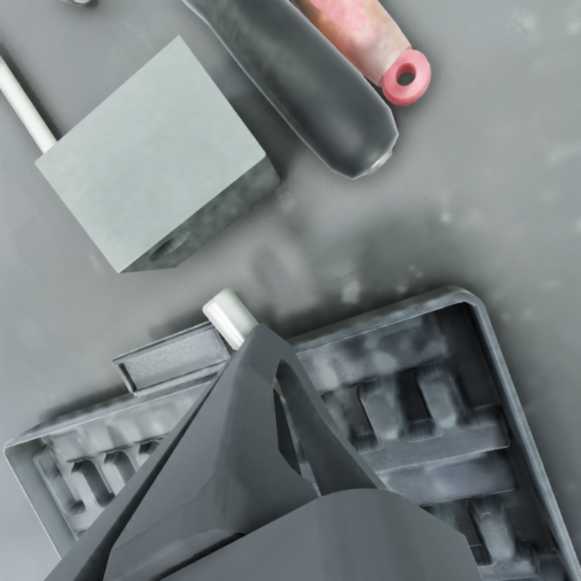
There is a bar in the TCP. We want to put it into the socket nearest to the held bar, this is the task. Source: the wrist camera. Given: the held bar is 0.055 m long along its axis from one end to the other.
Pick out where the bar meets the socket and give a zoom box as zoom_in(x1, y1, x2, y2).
zoom_in(110, 200, 270, 360)
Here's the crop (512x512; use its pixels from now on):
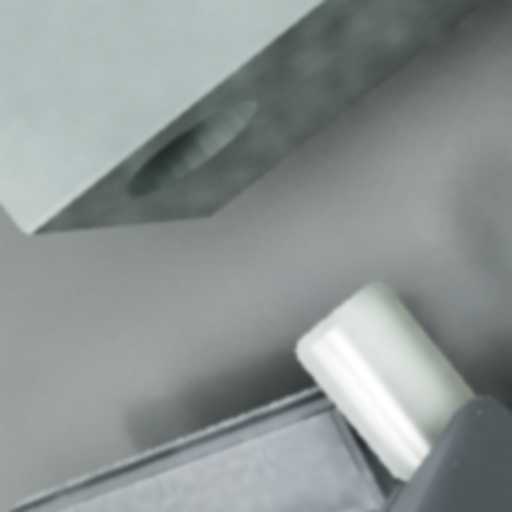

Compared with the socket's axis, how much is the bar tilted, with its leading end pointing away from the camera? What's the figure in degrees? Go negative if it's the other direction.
-1
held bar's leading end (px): (334, 312)
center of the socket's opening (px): (192, 149)
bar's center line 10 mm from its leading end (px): (399, 390)
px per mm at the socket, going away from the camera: 2.6
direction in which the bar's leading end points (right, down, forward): [-0.63, -0.77, -0.06]
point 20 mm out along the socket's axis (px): (315, 313)
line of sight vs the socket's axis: 76°

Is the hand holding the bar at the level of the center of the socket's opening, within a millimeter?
no
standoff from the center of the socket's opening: 21 mm
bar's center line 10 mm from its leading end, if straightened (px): (395, 393)
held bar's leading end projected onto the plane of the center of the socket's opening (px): (205, 139)
